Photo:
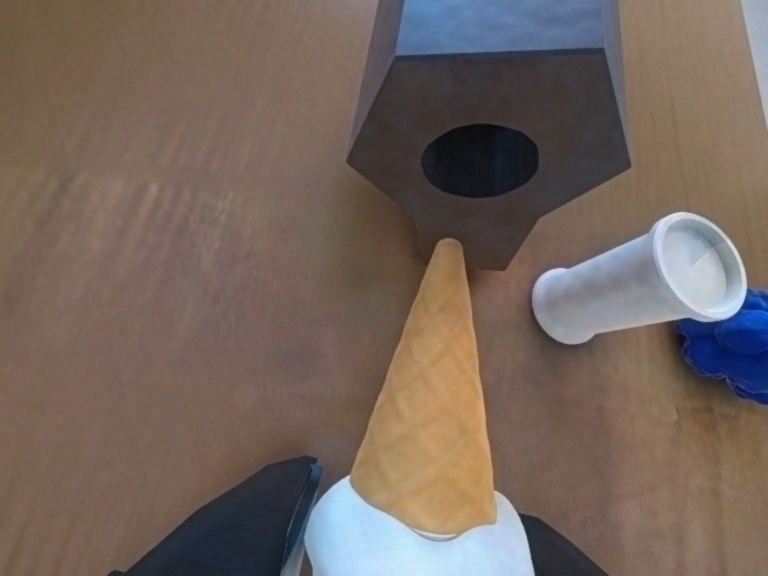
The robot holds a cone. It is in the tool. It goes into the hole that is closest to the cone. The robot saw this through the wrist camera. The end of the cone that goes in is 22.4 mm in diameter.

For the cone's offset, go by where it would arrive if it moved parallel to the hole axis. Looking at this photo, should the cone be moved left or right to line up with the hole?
It should be moved right.
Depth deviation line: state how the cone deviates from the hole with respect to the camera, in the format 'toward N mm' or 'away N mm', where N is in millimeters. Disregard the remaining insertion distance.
away 10 mm
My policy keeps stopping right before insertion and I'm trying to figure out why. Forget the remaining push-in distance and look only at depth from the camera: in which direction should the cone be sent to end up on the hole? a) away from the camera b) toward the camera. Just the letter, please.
b
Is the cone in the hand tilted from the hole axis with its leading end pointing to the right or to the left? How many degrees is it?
1° right
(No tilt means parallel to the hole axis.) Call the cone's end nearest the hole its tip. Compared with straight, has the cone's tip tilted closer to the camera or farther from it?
Closer to the camera.
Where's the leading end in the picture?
(450, 239)
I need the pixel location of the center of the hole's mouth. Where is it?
(477, 166)
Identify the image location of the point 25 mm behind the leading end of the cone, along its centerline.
(437, 351)
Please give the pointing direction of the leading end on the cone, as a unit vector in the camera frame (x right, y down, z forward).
[0.14, -0.98, 0.16]
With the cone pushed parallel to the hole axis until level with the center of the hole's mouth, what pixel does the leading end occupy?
(454, 194)
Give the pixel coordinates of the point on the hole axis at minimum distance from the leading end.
(474, 216)
